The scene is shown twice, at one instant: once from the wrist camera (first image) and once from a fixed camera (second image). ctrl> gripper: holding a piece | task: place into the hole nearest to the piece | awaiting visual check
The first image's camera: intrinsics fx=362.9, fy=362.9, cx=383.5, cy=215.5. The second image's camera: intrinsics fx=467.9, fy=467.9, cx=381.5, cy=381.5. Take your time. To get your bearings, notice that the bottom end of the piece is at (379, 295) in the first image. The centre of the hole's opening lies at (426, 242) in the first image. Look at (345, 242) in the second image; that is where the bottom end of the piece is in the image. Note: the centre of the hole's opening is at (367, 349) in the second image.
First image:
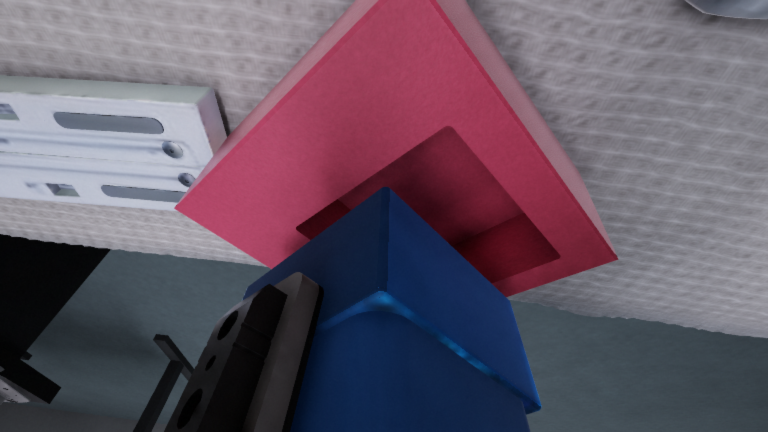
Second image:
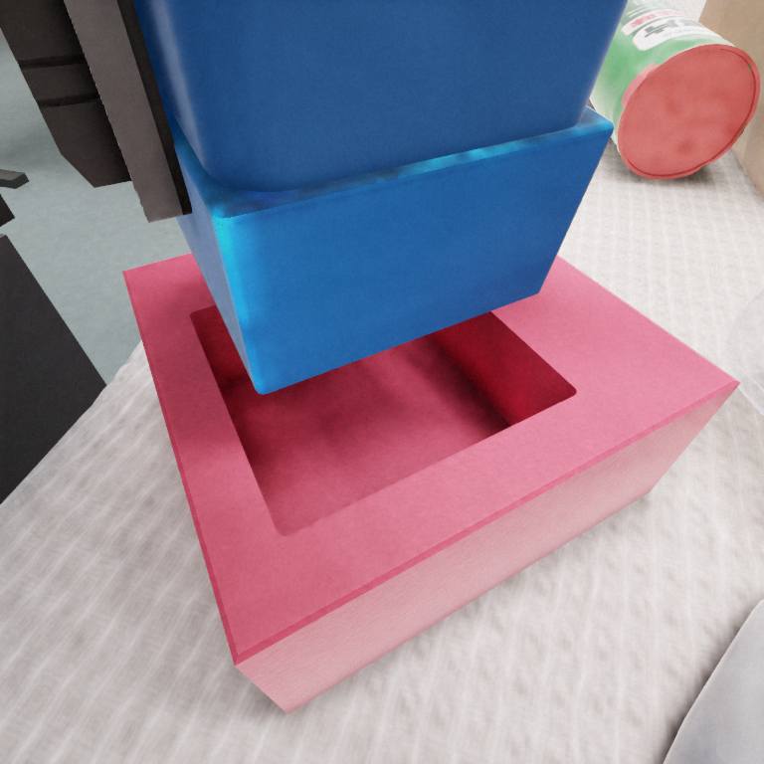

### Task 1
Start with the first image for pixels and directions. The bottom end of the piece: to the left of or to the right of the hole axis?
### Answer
Left
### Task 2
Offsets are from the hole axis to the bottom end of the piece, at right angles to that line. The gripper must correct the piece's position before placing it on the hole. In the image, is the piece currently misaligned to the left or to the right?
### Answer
To the left
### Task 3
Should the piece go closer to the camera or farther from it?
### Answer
Closer
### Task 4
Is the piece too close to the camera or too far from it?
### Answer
Too far
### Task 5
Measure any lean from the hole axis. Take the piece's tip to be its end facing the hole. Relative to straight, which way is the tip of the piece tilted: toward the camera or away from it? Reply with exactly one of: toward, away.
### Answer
away
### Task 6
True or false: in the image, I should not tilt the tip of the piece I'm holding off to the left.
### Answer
True
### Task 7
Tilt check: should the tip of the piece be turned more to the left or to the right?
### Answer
right
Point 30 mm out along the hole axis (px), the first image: (423, 318)
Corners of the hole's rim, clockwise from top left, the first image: (294, 228), (449, 123), (562, 257), (412, 312)
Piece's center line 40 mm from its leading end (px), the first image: (373, 420)
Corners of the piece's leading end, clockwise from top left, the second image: (166, 198), (398, 149), (543, 291), (258, 397)
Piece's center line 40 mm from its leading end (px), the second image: (347, 37)
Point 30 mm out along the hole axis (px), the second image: (361, 234)
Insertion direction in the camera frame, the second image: [0.01, 0.67, 0.74]
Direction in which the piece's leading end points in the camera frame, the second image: [-0.07, 0.59, 0.80]
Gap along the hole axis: 1.82 cm
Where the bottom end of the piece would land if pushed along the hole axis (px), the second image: (350, 305)
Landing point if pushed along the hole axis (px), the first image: (384, 254)
